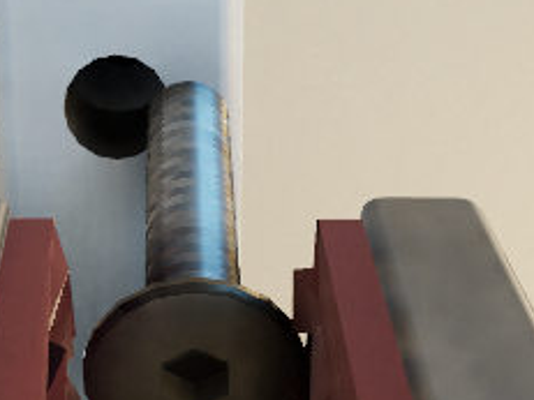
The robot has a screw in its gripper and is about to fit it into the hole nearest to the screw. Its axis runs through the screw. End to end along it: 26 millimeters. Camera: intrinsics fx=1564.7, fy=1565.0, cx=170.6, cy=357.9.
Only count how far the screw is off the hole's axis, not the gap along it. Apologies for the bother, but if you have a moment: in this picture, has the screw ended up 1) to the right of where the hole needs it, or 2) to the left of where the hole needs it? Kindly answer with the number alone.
1

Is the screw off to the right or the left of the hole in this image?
The right

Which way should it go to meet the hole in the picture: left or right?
Left

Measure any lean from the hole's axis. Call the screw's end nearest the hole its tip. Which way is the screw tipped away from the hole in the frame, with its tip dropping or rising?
rising

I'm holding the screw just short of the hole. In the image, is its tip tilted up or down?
Up
